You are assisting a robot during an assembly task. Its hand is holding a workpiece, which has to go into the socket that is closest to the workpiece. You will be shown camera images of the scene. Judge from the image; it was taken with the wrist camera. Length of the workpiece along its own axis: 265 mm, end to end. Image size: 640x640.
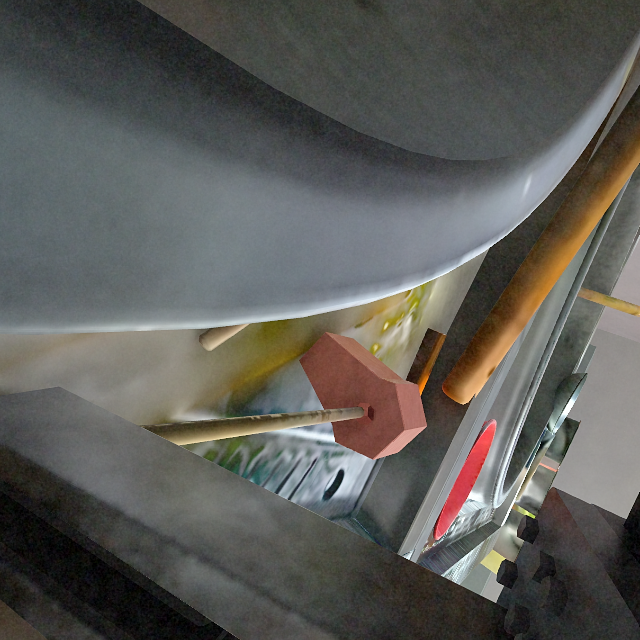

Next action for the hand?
It's lined up and straight, so push it straight in.

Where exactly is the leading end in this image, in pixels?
(360, 411)

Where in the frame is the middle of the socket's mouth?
(364, 413)

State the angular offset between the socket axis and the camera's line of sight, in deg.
25

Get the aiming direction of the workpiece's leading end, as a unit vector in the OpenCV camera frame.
[0.52, 0.12, 0.85]

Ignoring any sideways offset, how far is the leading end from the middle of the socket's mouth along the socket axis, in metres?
0.0005 m

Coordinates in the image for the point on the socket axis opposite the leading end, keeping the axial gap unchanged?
(363, 413)

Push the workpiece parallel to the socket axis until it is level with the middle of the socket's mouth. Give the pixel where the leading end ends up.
(361, 411)
